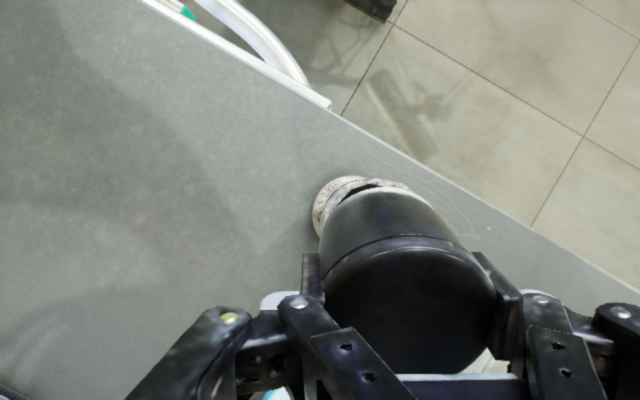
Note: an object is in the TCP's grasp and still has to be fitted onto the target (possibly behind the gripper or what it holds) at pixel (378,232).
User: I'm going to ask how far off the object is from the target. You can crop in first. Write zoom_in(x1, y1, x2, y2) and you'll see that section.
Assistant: zoom_in(260, 110, 540, 390)
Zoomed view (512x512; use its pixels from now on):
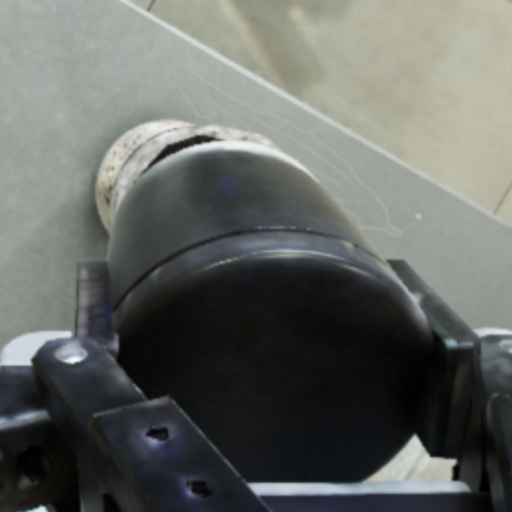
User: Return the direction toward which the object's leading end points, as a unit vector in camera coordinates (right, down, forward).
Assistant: [-0.02, -0.45, 0.89]
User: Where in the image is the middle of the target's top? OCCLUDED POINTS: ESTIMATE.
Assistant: (217, 224)
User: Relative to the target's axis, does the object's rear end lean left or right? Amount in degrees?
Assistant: 1° right
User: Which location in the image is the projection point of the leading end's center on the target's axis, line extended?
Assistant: (227, 231)
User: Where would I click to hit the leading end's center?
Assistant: (220, 238)
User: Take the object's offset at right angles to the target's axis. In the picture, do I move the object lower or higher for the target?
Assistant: Move it higher in the picture.
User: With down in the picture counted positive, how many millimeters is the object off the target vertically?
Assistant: 1.7 mm
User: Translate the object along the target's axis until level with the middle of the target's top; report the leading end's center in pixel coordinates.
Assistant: (210, 231)
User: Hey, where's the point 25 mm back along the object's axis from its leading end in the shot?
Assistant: (238, 305)
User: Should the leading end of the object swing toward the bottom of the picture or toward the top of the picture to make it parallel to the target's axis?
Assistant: down
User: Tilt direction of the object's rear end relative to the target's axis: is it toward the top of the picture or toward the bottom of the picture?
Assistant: down
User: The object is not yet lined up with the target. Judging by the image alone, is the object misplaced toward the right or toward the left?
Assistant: Toward the left
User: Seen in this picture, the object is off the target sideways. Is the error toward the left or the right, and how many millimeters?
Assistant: Toward the left, 1.6 mm
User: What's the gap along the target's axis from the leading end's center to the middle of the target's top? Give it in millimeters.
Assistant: Can't tell exactly from nearly end-on: about 7 to 28 mm. A side view would help.
